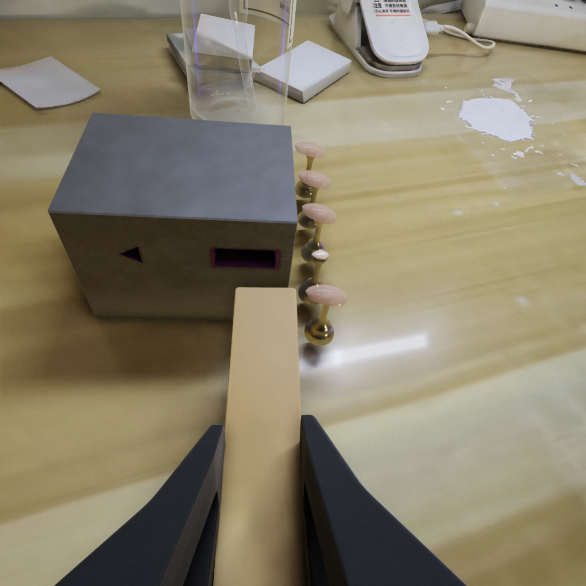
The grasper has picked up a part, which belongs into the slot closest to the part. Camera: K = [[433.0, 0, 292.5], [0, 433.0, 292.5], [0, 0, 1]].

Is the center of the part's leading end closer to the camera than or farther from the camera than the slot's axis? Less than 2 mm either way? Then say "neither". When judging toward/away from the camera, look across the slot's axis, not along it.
farther
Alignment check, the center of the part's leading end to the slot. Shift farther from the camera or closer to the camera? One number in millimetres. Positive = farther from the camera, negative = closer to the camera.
-4.0
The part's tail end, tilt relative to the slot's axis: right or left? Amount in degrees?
1 degree left
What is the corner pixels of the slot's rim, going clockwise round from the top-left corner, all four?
x=213, y=248, x=276, y=250, x=275, y=268, x=214, y=266
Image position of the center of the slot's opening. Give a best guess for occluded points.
x=245, y=258
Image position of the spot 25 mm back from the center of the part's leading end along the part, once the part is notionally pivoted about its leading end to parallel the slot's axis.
x=266, y=361
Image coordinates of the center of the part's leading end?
x=265, y=294
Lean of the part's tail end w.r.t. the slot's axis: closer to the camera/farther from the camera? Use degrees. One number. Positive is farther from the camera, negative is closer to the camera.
-1
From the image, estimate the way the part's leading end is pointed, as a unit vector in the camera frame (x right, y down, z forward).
[-0.02, -0.78, 0.63]
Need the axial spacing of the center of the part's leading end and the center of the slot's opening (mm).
11.8
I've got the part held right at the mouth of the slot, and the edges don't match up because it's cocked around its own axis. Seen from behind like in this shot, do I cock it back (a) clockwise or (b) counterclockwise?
a
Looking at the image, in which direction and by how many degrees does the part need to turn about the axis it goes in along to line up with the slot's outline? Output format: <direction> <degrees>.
clockwise 3
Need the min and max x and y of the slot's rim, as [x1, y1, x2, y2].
[213, 248, 276, 268]
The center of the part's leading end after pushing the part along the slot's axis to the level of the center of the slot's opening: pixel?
x=265, y=266
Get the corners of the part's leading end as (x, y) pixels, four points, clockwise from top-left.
x=235, y=286, x=296, y=287, x=295, y=301, x=236, y=300
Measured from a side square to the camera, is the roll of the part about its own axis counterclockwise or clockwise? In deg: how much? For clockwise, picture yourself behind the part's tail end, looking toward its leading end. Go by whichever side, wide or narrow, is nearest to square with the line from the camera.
1 degree counterclockwise
